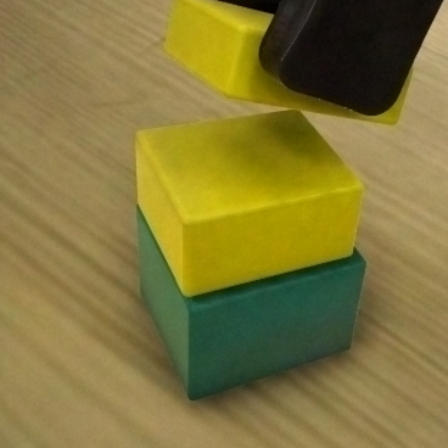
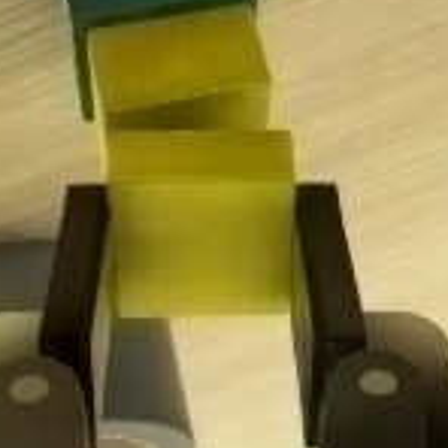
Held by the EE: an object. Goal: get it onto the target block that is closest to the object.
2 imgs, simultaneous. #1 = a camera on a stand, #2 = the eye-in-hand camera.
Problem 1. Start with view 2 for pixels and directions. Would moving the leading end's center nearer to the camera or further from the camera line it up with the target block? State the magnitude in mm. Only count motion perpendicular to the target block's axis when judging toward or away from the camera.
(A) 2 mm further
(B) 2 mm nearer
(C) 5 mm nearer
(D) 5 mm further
D
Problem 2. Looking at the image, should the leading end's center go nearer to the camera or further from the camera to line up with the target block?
further
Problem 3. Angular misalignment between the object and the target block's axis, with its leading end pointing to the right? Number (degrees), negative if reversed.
10
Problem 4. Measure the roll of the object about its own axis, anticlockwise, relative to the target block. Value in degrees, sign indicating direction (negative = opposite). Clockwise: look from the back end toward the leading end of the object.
0
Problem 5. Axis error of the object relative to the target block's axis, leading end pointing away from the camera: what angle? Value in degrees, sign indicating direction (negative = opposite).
18
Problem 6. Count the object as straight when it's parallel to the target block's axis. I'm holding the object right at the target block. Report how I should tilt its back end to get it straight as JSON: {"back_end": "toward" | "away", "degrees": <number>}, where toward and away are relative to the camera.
{"back_end": "away", "degrees": 18}
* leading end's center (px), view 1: (279, 90)
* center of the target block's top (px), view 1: (249, 156)
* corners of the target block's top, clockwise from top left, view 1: (132, 128), (299, 105), (367, 184), (184, 222)
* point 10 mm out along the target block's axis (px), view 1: (252, 106)
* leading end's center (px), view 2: (202, 199)
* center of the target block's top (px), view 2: (188, 148)
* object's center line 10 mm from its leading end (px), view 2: (202, 248)
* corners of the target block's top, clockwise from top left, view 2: (102, 114), (275, 83), (263, 177), (110, 207)
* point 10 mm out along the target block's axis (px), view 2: (201, 200)
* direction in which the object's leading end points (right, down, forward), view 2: [-0.04, -0.60, 0.80]
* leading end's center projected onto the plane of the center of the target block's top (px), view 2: (186, 134)
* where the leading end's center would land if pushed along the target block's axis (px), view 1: (274, 150)
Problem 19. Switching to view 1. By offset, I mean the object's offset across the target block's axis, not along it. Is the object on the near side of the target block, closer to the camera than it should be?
No
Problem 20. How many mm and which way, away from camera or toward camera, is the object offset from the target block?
2 mm away from the camera.
